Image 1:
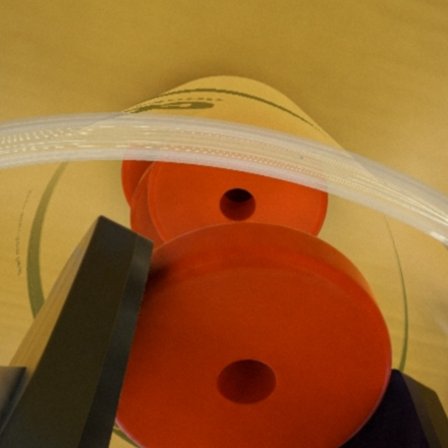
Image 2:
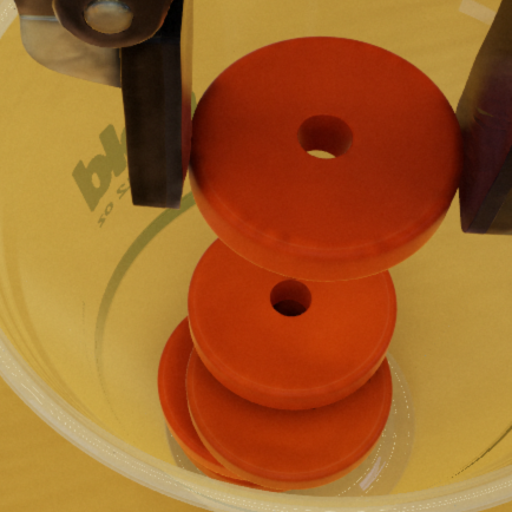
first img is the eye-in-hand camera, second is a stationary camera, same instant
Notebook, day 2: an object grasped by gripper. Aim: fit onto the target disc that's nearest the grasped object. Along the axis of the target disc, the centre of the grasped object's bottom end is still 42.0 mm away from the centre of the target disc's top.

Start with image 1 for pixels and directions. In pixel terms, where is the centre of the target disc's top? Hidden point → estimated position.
(237, 205)
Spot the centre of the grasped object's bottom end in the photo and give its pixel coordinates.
(244, 335)
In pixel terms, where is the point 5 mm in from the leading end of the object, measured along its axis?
(245, 360)
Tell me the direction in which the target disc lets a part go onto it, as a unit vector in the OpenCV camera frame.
[0.01, -0.47, 0.89]
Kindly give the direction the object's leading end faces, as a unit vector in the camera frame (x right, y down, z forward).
[-0.06, -0.47, 0.88]
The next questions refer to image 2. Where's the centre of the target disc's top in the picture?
(290, 297)
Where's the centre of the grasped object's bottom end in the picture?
(317, 171)
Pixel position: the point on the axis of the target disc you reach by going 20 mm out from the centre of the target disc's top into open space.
(295, 247)
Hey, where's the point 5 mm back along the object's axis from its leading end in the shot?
(321, 152)
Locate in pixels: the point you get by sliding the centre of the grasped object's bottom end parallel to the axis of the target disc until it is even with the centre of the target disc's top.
(302, 291)
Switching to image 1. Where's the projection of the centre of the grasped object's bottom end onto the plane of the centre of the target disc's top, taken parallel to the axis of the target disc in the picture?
(249, 205)
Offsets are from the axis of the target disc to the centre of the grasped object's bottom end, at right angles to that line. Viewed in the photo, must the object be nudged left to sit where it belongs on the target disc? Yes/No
Yes
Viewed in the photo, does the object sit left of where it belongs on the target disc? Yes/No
No
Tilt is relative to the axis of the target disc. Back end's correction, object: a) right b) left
b
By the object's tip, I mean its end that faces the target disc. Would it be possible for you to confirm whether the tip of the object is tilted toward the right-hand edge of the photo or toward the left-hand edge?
It is tilted toward the left-hand edge.
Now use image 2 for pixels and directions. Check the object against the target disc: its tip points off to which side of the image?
Left
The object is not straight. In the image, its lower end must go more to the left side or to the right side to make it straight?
right
